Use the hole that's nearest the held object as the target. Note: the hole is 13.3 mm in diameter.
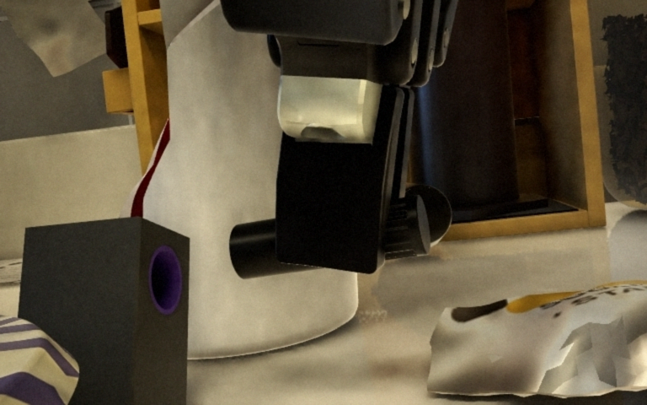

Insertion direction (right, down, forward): [-0.96, 0.10, 0.25]
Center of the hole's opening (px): (166, 279)
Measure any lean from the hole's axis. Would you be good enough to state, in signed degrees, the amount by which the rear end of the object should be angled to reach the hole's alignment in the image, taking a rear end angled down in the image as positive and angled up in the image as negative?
+3°
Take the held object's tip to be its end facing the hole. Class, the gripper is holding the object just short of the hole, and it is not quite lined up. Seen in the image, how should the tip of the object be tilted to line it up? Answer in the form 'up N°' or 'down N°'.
up 3°
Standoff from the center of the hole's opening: 16.3 mm
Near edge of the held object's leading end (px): (228, 252)
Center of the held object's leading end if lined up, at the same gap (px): (233, 274)
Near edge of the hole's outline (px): (151, 281)
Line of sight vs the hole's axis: 62°
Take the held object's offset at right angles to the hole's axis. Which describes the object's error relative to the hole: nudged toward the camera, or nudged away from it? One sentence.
It's nudged away from the camera.
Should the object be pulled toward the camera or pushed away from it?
pulled
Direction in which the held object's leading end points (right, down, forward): [-0.94, 0.16, 0.30]
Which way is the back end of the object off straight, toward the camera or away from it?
Toward the camera, by 4°.
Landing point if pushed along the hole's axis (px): (176, 257)
